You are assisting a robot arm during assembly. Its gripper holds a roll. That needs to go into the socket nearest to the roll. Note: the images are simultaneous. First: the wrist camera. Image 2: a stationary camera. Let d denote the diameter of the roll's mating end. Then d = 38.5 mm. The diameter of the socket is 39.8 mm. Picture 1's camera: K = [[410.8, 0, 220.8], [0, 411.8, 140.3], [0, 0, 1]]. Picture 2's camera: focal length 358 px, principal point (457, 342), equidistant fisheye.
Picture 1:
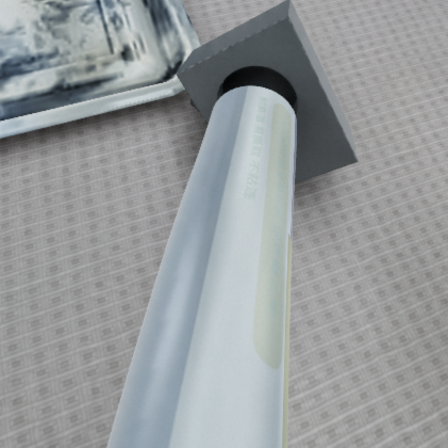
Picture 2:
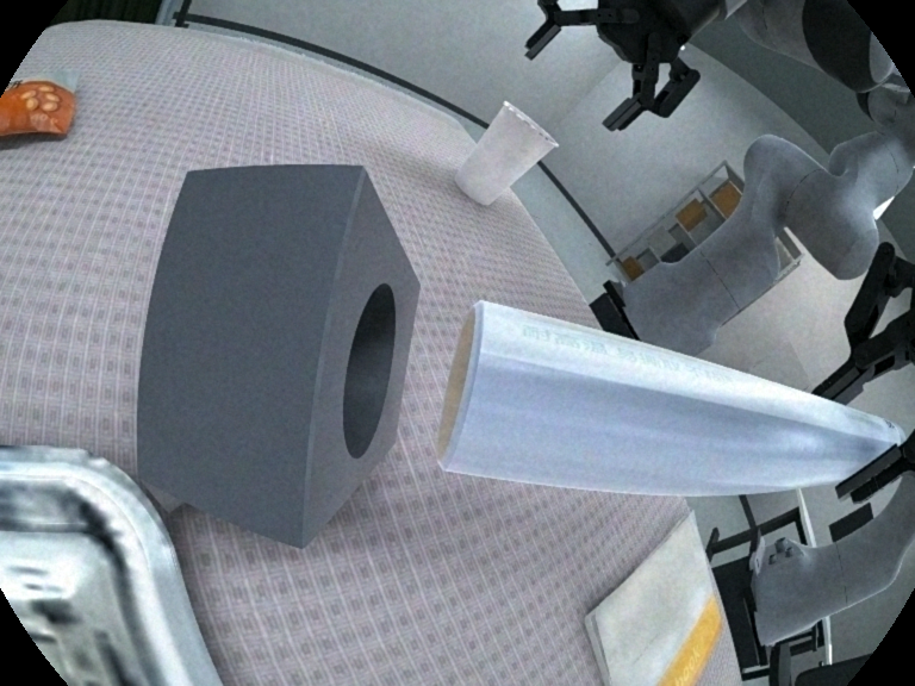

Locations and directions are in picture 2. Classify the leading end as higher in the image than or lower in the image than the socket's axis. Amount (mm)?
0 mm
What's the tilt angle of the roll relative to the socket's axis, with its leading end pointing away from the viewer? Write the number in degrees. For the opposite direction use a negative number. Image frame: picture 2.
-7
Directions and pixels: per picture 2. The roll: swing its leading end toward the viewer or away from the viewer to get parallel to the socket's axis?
away
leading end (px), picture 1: (253, 121)
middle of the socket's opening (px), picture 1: (256, 105)
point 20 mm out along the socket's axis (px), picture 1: (252, 123)
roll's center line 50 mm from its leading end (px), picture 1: (241, 199)
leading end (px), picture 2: (452, 383)
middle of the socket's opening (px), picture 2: (374, 371)
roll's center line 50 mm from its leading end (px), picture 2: (641, 417)
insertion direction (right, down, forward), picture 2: [-0.99, -0.16, 0.02]
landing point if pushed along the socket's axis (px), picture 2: (374, 370)
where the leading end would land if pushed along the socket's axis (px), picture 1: (256, 104)
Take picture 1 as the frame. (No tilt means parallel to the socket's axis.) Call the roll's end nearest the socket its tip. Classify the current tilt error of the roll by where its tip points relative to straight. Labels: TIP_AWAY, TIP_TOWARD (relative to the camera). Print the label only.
TIP_TOWARD
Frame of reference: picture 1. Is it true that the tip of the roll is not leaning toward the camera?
No
